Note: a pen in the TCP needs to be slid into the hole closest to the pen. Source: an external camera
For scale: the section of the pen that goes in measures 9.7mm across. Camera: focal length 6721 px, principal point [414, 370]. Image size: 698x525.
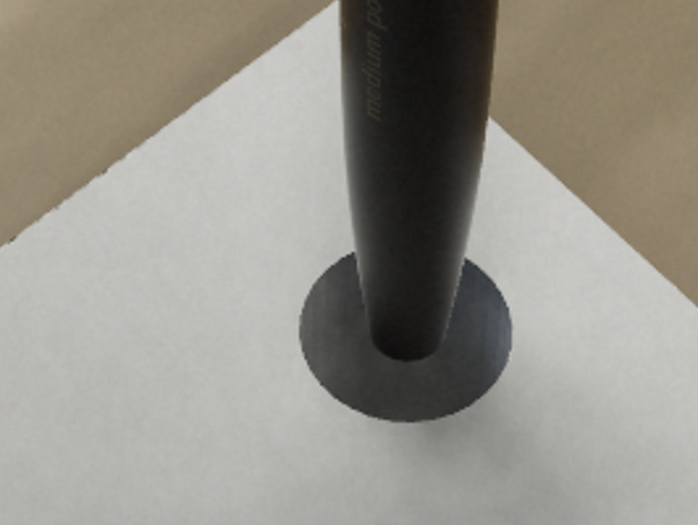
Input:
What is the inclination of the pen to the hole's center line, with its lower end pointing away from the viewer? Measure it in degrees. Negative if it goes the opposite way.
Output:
-0.8
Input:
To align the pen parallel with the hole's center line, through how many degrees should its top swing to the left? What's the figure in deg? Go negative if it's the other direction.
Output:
-0.9
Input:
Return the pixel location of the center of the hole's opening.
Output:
[406, 330]
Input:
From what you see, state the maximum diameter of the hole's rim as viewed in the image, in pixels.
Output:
214 px
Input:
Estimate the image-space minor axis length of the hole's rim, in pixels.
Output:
180 px
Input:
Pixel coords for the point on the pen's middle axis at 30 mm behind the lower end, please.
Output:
[416, 73]
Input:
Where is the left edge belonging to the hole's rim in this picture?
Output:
[299, 324]
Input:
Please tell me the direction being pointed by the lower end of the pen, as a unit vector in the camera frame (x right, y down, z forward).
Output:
[-0.02, 0.54, 0.84]
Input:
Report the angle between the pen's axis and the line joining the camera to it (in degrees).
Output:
32.9 deg
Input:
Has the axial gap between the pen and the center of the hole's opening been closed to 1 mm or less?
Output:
Yes
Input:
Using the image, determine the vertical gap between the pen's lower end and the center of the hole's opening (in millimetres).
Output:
0.3 mm
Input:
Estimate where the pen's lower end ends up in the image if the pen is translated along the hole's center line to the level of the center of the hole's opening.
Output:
[407, 331]
